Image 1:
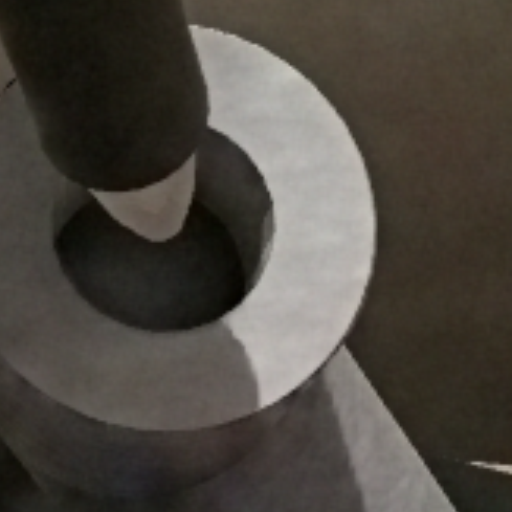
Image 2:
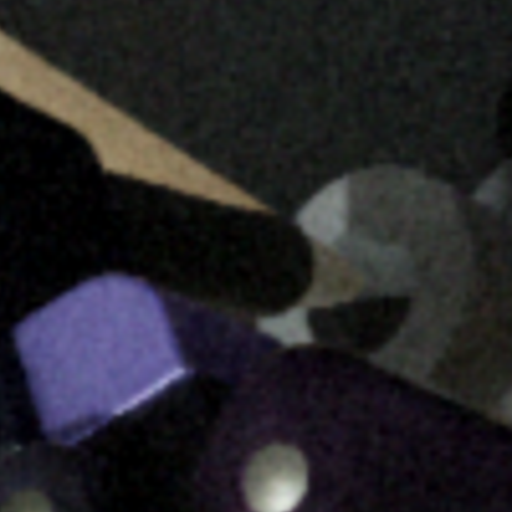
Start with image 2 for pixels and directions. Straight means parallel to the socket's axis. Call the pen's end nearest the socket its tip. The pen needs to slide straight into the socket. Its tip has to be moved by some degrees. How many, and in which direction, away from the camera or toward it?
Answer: 14 degrees, toward the camera.

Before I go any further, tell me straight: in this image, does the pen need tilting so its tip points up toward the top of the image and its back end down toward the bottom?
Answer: No

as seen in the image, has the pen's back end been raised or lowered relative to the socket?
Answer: it's been lowered.
